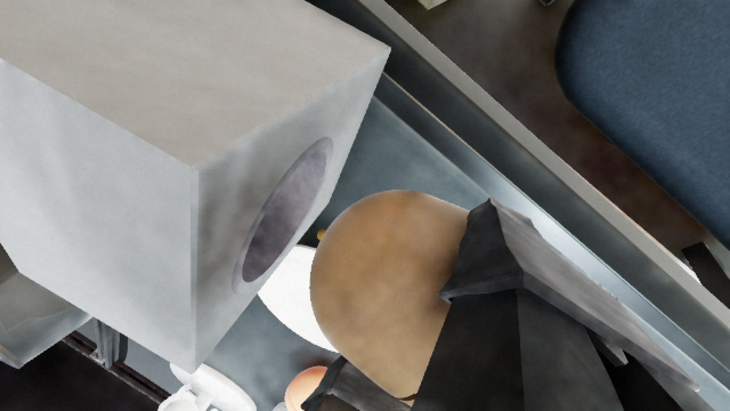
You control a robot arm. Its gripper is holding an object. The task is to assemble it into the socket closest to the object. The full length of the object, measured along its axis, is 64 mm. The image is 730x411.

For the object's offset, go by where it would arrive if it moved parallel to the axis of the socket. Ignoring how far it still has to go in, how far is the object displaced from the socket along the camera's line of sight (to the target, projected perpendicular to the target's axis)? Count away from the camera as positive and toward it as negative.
-24.8 mm
